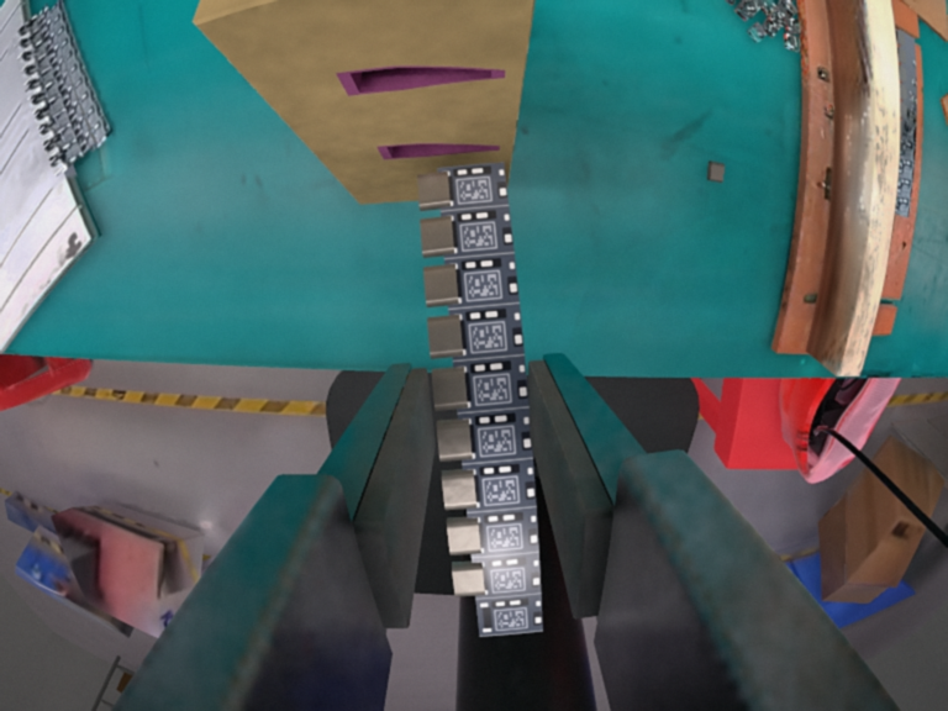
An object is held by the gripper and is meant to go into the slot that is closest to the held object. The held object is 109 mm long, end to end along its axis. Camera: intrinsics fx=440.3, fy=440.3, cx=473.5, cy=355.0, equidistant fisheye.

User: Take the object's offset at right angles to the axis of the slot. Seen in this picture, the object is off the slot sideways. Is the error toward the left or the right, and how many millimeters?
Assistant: Toward the right, 4.9 mm
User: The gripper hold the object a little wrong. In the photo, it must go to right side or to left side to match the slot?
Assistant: Left side
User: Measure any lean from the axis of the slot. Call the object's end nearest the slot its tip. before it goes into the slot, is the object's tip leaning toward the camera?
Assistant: no
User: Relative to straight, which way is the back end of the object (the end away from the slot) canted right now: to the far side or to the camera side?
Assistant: Camera side
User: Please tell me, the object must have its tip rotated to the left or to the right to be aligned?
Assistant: To the right.
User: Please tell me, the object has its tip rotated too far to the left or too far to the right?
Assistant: Too far to the left.
